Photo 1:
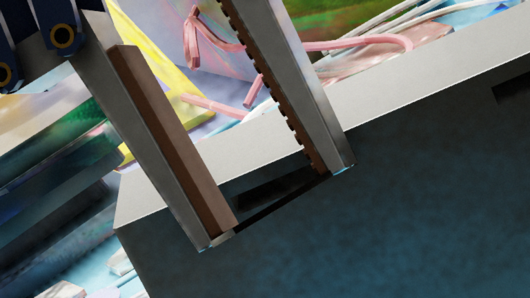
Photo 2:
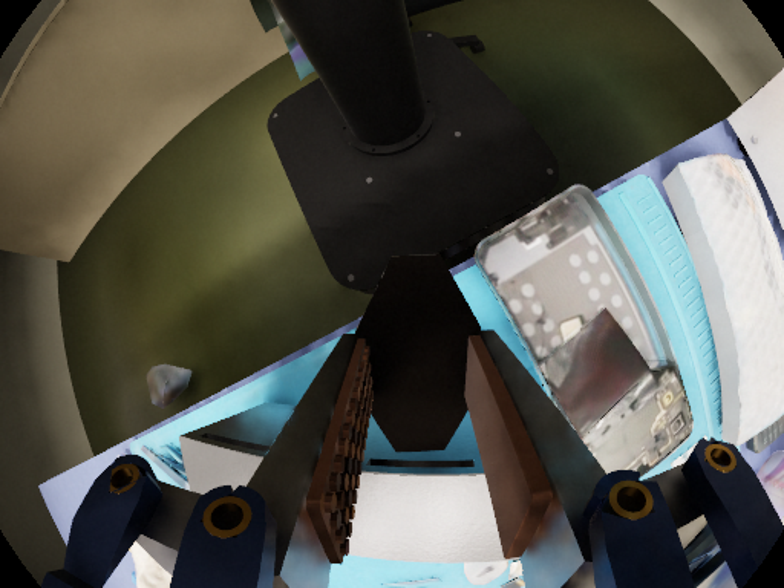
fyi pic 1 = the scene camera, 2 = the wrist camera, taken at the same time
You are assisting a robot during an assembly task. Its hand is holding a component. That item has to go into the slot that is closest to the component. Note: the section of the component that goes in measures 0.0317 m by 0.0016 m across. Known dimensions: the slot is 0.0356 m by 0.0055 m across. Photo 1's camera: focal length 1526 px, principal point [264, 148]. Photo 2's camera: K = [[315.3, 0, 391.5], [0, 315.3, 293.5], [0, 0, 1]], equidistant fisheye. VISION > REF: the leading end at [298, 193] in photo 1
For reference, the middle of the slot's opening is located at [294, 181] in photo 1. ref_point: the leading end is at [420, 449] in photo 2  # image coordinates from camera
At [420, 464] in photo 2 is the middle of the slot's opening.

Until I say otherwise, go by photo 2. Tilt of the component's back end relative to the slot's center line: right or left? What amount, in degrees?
1° right

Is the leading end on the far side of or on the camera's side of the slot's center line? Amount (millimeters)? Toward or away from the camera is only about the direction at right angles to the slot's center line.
1.9 mm to the far side

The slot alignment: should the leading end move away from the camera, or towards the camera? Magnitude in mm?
1.9 mm towards

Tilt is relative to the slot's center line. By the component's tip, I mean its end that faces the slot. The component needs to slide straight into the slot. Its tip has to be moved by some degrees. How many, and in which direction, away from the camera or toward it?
21 degrees, toward the camera.

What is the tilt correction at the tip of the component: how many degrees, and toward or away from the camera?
21° toward the camera

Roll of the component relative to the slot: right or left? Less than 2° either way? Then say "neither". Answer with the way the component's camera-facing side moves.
Right
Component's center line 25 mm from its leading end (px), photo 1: [283, 201]
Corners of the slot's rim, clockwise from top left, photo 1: [230, 198], [351, 146], [359, 164], [238, 215]
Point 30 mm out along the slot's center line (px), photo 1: [299, 226]
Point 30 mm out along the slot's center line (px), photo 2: [417, 377]
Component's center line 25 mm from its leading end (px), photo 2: [419, 389]
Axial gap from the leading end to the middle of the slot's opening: 4.5 mm
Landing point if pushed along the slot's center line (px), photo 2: [420, 461]
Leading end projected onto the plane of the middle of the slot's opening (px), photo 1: [297, 186]
